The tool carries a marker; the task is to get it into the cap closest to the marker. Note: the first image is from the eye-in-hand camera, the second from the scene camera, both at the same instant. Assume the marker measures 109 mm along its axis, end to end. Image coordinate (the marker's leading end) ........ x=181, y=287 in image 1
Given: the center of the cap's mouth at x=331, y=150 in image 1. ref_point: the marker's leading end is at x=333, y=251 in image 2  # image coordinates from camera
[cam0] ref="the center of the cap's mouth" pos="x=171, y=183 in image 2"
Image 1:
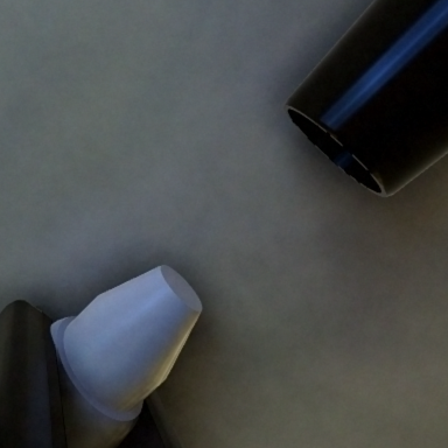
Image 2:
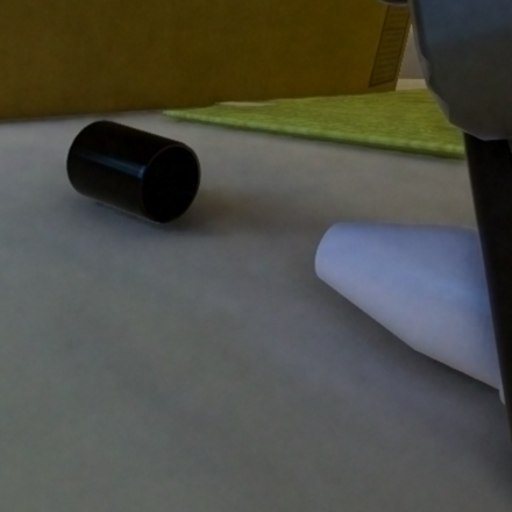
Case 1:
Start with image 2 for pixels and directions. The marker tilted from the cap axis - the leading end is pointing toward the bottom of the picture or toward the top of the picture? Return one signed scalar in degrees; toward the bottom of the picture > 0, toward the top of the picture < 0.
+1
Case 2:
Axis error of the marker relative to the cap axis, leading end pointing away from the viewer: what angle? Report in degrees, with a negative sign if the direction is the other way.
0
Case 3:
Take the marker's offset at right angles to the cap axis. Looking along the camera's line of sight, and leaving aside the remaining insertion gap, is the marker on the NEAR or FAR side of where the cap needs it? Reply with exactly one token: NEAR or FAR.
FAR
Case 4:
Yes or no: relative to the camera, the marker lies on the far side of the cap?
Yes
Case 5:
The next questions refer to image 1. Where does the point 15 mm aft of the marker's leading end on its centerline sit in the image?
x=107, y=358
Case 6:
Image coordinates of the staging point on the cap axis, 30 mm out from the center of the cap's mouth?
x=162, y=308
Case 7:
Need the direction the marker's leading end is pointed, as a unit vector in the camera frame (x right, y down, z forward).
[0.69, -0.71, -0.14]
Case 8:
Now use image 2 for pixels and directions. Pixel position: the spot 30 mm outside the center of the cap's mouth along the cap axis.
x=364, y=249
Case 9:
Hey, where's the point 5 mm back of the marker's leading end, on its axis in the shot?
x=382, y=268
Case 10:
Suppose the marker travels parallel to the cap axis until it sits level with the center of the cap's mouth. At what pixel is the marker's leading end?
x=173, y=192
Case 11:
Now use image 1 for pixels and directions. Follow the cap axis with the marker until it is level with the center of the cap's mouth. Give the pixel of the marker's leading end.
x=328, y=149
